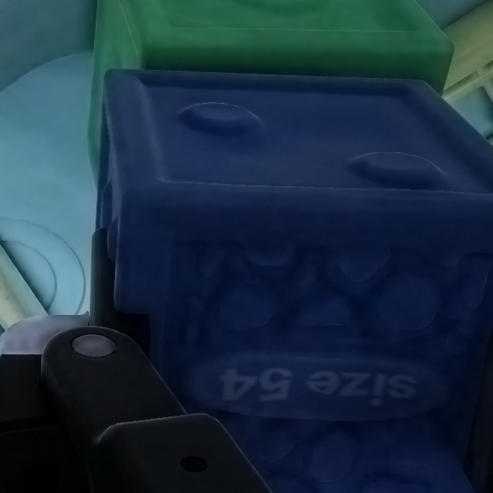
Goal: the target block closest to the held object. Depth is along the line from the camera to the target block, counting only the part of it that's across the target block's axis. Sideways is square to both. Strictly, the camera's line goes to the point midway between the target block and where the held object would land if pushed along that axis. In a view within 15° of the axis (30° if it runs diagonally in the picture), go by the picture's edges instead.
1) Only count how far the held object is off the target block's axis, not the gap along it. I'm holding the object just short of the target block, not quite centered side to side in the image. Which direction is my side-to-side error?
Leftward.
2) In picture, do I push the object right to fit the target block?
Yes
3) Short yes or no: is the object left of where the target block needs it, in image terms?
Yes
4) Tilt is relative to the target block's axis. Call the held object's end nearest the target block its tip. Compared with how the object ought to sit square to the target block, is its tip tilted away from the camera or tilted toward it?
Away from the camera
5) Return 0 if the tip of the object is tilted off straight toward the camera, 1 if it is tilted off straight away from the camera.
1
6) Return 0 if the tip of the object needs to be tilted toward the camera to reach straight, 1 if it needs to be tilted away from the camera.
0
